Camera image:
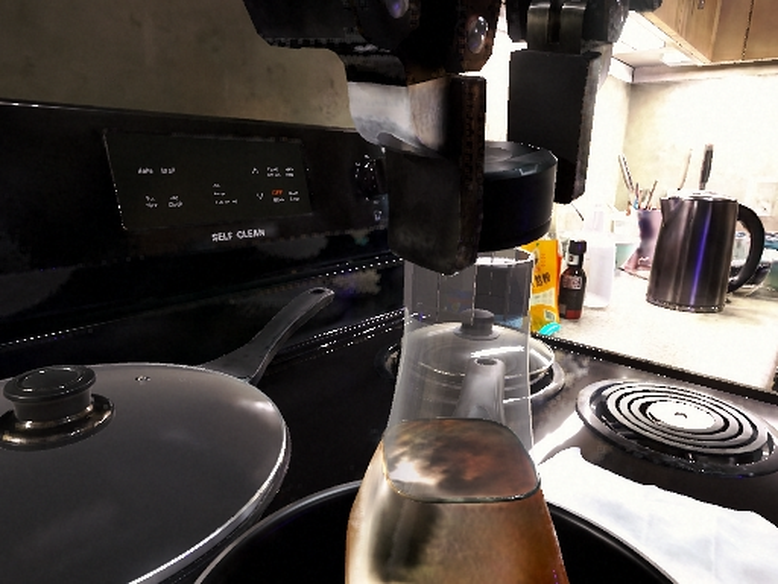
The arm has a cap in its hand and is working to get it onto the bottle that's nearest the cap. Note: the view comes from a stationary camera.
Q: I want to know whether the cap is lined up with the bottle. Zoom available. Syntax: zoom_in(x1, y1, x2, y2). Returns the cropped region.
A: zoom_in(390, 90, 620, 320)
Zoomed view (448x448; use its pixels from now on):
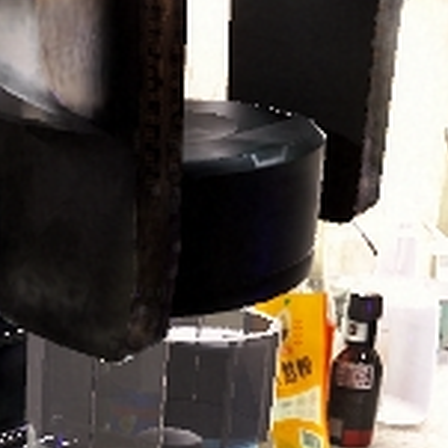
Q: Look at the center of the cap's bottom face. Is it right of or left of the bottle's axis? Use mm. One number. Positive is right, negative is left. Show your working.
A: Lower end at (159, 270), bottle at (155, 316)
Gap along the axis ≈ 6.2 mm
Pushed straight on, it lands at (156, 316)
Its miss has a component of 1.1 px right
Scale that way ≈ 7.33 px/mm
Offset = 1.1 / 7.33 = 0.2 mm
Answer: 0.2
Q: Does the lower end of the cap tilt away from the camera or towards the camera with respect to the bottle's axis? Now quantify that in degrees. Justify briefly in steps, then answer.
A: If it were straight, the cap would be seen about 83° from end-on
It's seen about 69° from end-on
Its top leans 83 - 69 = 14° towards the camera, so its lower end points away from the camera
Answer: Away, 14°
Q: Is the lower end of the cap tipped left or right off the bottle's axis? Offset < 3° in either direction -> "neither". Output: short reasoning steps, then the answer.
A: Lower end at (159, 270)
10 mm back along its center line: (161, 199)
If it were straight, that would be at (164, 196)
The difference has a component of 2.7 px left
At about 7.62 px/mm, that's 2.7 / 7.62 = 0.4 mm
Its top leans asin(0.4 / 10) = 2° that way, so its lower end points right
Answer: neither
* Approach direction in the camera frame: [-0.02, 0.97, 0.25]
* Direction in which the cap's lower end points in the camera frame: [0.05, 0.88, 0.46]
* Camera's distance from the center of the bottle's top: 14.1 cm
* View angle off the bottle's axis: 80°
